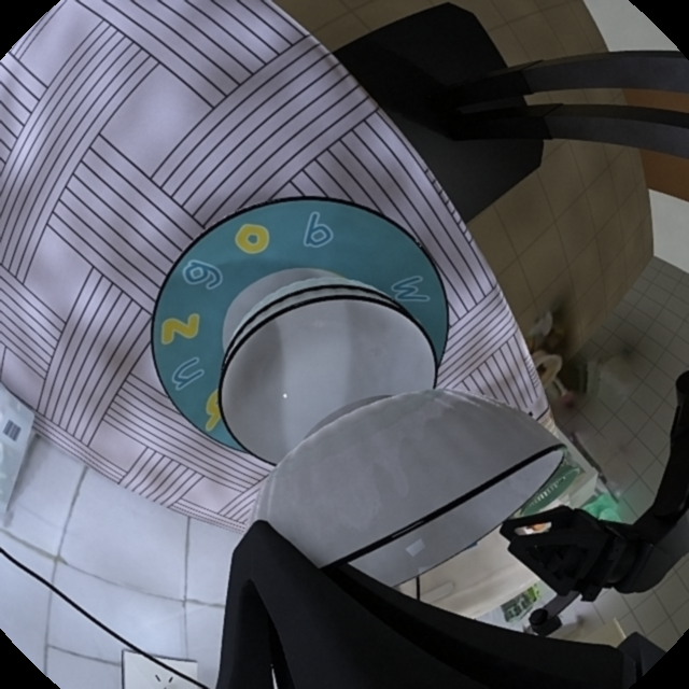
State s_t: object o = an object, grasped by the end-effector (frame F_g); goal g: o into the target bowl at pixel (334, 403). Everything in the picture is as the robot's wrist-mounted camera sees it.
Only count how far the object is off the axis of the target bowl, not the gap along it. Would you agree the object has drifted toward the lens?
Yes
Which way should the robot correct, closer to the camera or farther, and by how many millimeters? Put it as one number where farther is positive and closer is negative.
+6.0 mm
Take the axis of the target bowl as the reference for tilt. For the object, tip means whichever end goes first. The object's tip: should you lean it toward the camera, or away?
away
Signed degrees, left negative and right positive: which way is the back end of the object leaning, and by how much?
+6°
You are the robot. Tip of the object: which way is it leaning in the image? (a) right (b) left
b
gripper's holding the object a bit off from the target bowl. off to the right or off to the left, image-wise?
to the right
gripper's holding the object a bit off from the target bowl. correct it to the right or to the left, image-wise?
to the left
